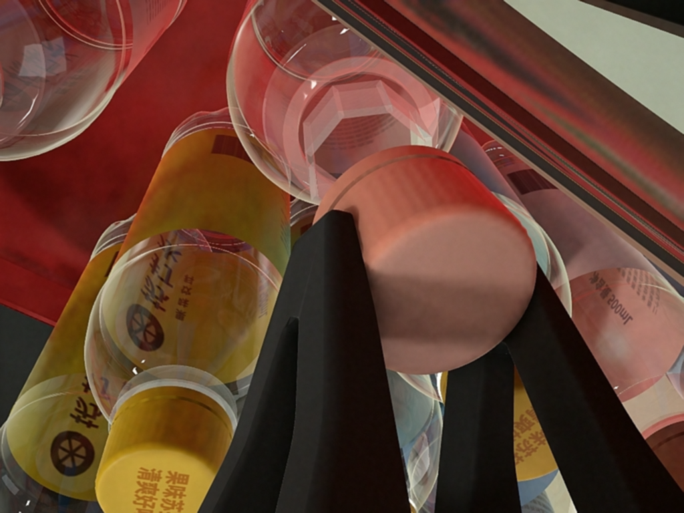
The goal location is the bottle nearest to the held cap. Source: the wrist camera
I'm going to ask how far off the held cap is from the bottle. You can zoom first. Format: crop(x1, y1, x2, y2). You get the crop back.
crop(250, 50, 580, 380)
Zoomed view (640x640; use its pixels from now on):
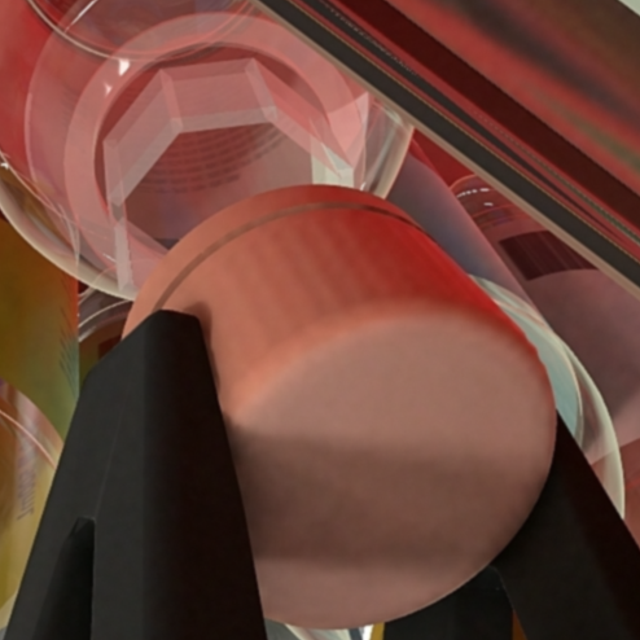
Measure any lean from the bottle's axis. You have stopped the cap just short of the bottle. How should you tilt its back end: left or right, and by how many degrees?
Left, 11°
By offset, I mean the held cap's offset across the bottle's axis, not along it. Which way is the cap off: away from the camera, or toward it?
away
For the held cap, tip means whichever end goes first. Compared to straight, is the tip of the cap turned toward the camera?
Yes
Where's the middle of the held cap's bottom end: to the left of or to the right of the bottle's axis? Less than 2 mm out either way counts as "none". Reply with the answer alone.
none
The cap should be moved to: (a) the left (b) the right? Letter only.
a
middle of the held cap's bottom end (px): (288, 348)
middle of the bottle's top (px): (234, 230)
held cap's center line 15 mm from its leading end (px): (356, 444)
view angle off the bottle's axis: 22 degrees
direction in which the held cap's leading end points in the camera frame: [-0.28, -0.51, 0.81]
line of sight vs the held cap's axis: 36 degrees
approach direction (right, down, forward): [-0.07, -0.47, 0.88]
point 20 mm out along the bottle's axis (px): (260, 321)
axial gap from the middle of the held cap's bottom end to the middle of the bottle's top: 15 mm
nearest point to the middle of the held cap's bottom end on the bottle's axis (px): (253, 298)
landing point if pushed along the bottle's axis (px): (265, 276)
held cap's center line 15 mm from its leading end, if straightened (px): (316, 436)
